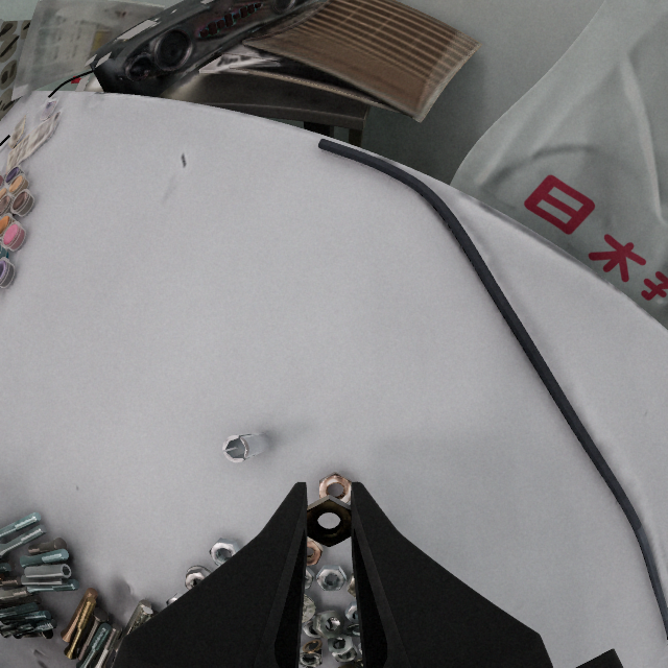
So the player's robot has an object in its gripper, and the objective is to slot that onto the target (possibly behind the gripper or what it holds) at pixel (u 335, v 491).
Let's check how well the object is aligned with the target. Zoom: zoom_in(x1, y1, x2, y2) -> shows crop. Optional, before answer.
zoom_in(260, 430, 380, 550)
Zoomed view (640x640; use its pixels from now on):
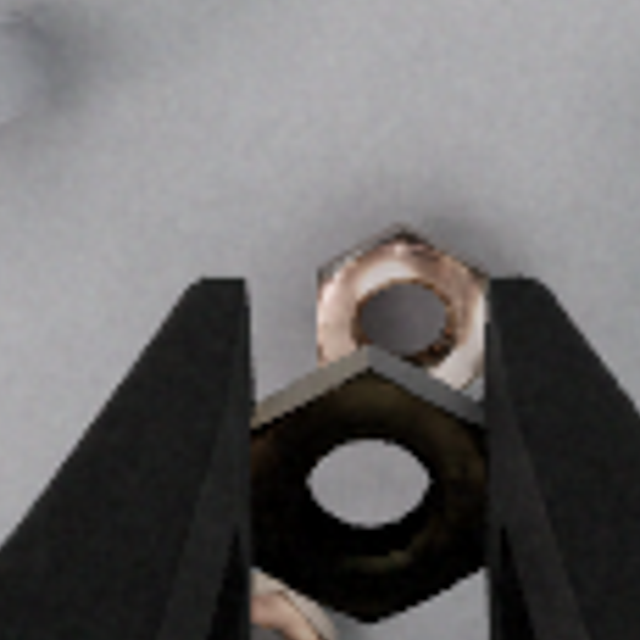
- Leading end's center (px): (368, 467)
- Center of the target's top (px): (405, 328)
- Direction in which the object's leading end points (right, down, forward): [-0.02, 0.22, 0.97]
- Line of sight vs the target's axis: 12°

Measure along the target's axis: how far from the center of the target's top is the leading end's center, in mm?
Can't tell exactly from nearly end-on: probably 48 to 66 mm. A side view would settle it.
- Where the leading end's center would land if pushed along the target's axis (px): (367, 310)
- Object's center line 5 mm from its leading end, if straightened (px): (369, 489)

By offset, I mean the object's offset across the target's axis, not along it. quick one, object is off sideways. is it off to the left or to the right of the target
to the left

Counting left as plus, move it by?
-3.4 mm

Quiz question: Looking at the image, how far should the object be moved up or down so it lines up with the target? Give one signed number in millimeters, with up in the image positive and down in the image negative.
-1.7 mm

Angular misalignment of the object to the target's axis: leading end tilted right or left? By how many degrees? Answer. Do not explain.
0°

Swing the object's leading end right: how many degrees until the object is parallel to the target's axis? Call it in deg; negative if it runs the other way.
0
